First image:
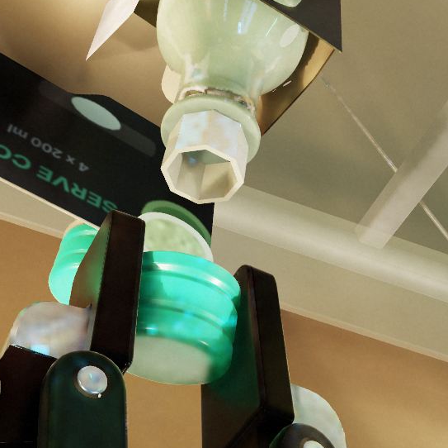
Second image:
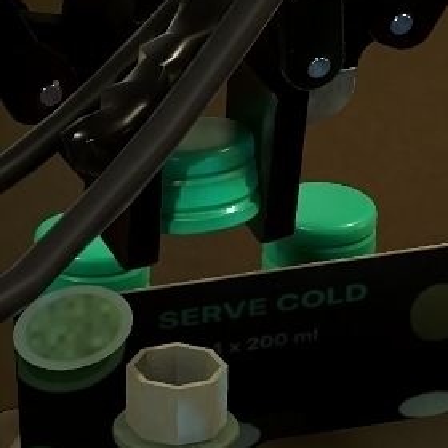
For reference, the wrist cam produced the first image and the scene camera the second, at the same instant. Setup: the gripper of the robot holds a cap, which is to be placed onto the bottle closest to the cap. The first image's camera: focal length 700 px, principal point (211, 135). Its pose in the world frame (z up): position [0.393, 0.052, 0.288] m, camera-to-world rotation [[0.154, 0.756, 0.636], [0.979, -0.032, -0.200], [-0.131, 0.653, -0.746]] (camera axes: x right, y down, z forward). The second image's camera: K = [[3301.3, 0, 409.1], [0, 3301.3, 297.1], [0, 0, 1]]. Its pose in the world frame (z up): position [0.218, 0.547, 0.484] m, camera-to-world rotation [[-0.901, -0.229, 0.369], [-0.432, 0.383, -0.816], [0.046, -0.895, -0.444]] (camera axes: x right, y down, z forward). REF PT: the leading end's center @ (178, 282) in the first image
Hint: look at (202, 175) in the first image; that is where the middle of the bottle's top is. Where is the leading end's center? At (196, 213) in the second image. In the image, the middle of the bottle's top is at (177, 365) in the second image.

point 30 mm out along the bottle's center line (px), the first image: (182, 272)
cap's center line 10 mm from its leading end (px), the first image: (169, 328)
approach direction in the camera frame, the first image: [0.13, -0.65, 0.75]
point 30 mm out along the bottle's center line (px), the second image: (179, 234)
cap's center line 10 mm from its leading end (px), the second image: (192, 166)
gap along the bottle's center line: 36 mm
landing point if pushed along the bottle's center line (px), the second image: (193, 372)
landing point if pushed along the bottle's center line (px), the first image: (203, 162)
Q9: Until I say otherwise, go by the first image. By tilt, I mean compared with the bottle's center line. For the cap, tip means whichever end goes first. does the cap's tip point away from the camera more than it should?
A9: no
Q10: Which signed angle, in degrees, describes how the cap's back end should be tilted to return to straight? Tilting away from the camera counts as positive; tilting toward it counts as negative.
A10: -9°
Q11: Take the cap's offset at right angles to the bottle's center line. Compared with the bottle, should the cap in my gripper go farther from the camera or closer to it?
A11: It should go farther from the camera.
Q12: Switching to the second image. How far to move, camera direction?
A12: 3 mm away from the camera.
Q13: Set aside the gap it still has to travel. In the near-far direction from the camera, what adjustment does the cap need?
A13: Move it farther from the camera.
